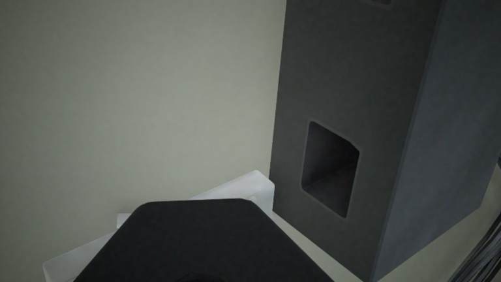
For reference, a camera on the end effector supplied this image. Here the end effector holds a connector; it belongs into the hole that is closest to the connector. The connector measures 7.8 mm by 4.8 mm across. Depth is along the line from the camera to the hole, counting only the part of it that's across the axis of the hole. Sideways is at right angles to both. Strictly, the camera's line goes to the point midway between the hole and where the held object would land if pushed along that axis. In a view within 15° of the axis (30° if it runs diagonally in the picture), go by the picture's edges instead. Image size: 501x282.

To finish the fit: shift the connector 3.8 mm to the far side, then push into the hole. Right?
Not yet. That move goes the wrong way. Swing the connector's rear end 3° to the near side, pivoting on its leading end. Twist it 2° counterclockwise, as seen from its rear end. Shift the connector 3.8 mm to the near side. Then slide it straight in.

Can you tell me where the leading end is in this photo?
[268, 197]

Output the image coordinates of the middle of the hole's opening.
[328, 169]

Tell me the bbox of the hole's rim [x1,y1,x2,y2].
[300, 119, 360, 219]

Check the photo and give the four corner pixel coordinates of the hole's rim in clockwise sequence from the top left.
[310, 119], [360, 148], [345, 219], [300, 187]

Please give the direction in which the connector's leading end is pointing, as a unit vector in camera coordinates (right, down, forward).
[0.79, -0.31, 0.53]

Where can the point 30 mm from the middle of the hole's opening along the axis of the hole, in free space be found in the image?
[148, 256]

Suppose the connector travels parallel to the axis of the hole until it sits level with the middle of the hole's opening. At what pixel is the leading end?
[312, 176]
